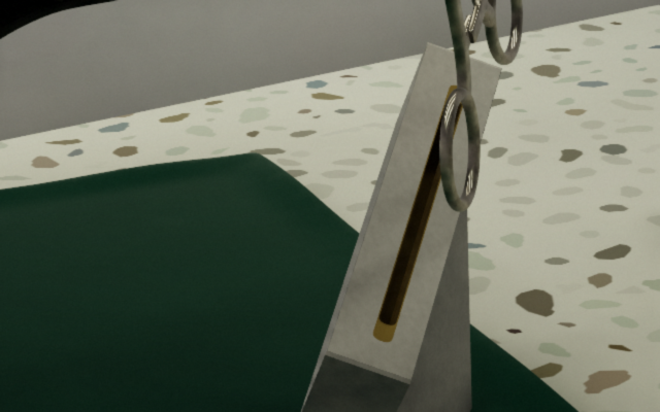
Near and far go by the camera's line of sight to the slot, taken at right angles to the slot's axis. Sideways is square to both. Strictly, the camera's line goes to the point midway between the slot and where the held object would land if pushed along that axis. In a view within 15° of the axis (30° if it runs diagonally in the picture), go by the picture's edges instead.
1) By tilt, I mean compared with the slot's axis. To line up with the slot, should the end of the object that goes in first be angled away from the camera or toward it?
away
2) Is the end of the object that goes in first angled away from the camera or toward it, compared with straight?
toward
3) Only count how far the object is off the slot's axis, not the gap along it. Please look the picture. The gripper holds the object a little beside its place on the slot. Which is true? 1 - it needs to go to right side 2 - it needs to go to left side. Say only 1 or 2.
2
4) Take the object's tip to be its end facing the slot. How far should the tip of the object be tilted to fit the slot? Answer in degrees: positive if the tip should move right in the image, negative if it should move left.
-27°
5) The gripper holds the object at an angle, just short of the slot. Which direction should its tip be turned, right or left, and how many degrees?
Left, 27 degrees
